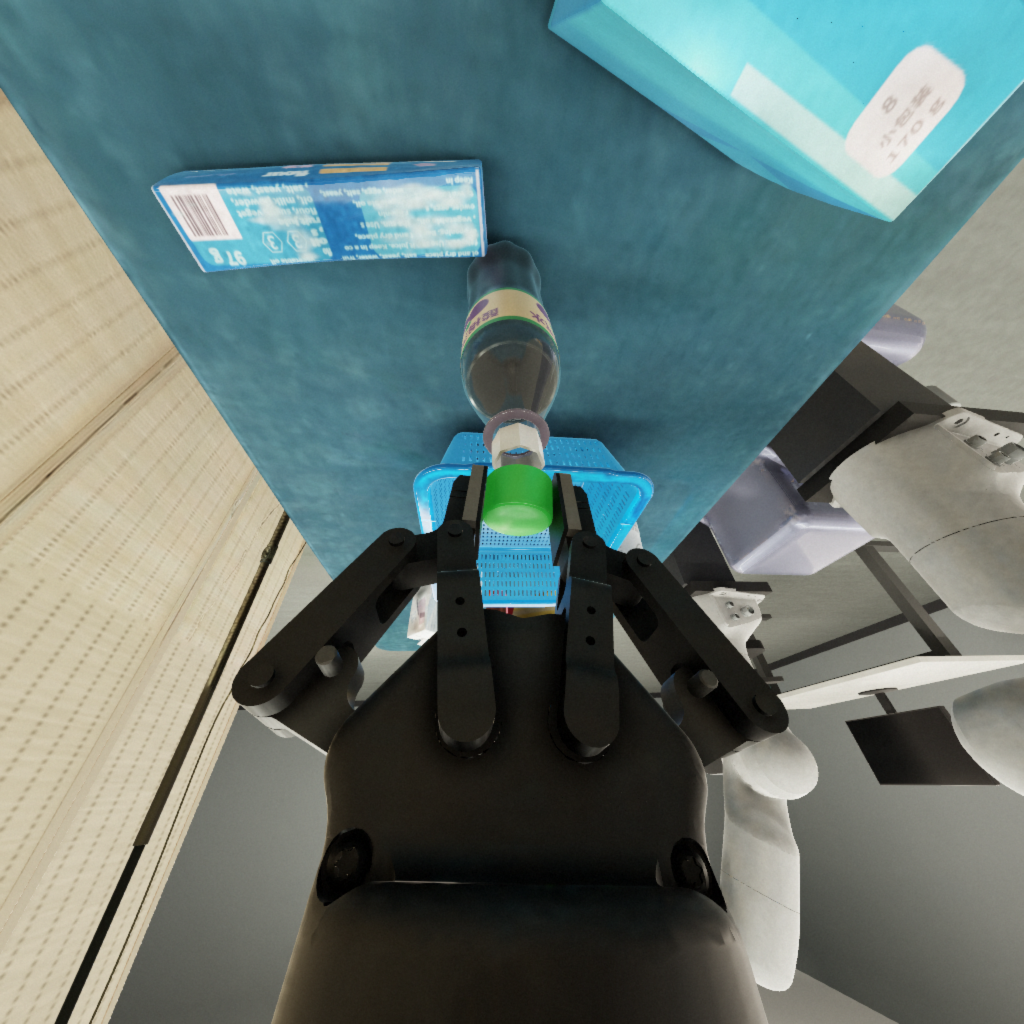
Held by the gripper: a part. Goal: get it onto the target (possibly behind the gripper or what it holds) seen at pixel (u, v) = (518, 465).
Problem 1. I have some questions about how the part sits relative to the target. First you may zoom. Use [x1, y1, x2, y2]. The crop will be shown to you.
[460, 400, 590, 530]
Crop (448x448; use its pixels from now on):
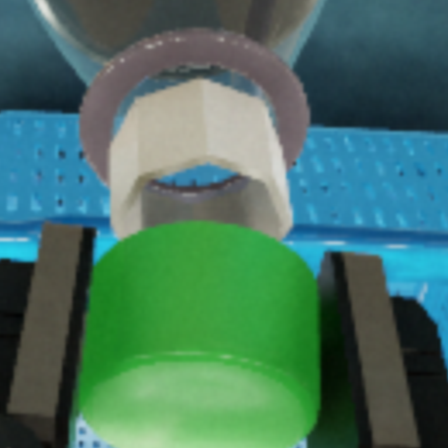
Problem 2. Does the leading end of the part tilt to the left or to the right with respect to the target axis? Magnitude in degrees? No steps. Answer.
right, 6°
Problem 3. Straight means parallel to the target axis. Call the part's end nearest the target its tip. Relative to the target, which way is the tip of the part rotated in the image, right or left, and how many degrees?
Right, 6 degrees
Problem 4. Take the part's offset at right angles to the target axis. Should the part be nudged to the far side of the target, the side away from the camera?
No
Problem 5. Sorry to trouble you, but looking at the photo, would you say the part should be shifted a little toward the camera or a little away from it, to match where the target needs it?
toward
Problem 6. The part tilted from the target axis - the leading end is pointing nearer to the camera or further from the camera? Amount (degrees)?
nearer, 6°
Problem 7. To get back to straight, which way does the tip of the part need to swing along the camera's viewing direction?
Away from the camera
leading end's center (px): (203, 295)
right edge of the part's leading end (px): (318, 295)
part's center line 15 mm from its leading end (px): (198, 390)
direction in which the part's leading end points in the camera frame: [0.05, -0.85, 0.52]
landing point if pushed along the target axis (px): (198, 234)
